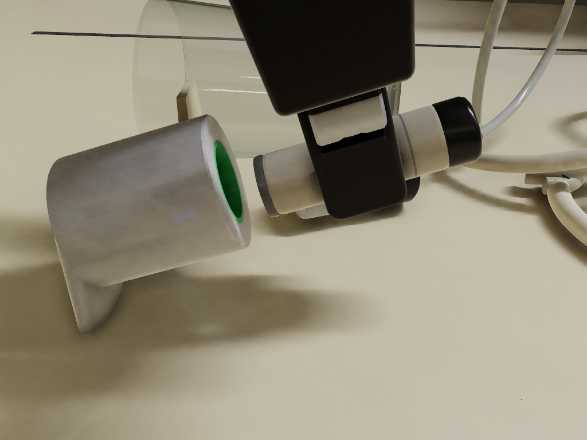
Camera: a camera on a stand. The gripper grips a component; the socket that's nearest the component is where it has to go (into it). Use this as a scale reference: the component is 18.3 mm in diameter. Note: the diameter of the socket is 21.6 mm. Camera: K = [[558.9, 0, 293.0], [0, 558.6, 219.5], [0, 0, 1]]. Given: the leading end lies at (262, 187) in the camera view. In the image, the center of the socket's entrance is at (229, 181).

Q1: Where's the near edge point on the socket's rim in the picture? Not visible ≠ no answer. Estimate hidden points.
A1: (221, 183)

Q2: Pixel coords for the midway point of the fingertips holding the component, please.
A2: (358, 186)

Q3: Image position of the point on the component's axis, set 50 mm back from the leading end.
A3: (435, 137)

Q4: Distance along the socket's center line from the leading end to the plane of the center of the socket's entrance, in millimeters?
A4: 8.5 mm

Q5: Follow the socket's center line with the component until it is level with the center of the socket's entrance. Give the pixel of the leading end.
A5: (234, 195)

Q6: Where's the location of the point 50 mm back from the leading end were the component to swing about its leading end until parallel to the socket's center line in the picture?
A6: (435, 139)

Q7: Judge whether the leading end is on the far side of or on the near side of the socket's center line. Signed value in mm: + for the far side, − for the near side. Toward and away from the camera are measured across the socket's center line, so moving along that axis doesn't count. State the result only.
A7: 1.7

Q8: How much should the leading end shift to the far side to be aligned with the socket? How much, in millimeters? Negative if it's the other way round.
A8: -1.7

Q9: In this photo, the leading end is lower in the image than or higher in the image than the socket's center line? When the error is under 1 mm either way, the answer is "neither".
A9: lower

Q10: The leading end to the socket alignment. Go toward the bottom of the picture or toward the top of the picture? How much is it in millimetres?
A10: up, 4.1 mm

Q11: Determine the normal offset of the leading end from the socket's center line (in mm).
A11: 4.5 mm
